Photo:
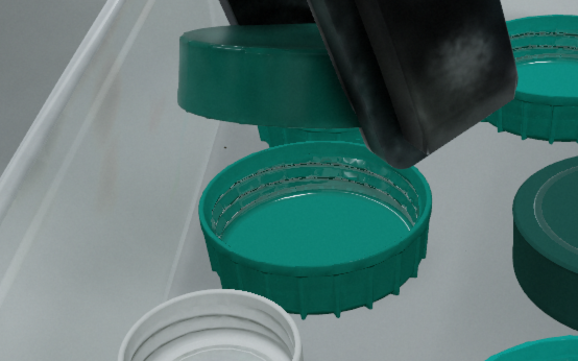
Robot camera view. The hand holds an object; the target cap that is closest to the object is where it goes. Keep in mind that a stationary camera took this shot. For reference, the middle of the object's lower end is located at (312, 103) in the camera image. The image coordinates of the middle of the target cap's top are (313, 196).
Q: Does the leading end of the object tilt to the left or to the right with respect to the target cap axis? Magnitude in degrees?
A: Left, 5°
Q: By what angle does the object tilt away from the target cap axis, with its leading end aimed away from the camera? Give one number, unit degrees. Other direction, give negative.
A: -18
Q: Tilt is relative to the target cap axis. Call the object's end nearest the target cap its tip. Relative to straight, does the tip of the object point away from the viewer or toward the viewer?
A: toward
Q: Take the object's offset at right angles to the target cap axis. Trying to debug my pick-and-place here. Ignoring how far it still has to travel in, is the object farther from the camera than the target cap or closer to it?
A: Closer
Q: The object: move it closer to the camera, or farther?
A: Farther
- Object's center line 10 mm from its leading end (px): (313, 37)
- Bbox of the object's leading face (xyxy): [177, 83, 448, 129]
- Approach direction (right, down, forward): [0.09, 0.81, 0.58]
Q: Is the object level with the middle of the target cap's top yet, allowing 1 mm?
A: No
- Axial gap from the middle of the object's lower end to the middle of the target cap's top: 22 mm
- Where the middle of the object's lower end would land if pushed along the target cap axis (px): (320, 221)
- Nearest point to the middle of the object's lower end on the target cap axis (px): (305, 81)
